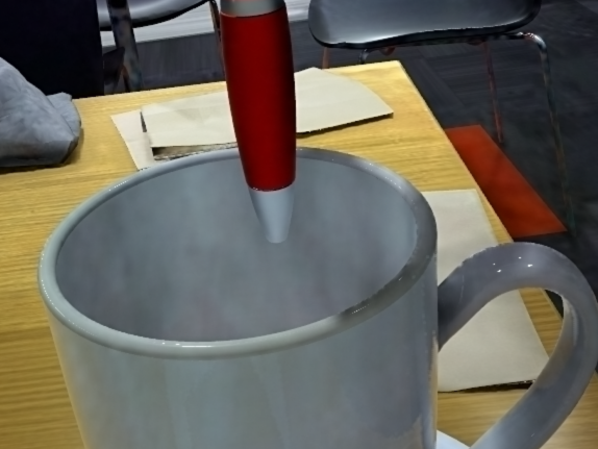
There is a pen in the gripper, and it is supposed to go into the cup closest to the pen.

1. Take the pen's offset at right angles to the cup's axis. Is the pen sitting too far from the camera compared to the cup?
No
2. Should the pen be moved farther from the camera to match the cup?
Yes
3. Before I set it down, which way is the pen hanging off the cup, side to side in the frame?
Right
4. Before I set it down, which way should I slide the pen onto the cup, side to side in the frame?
Left
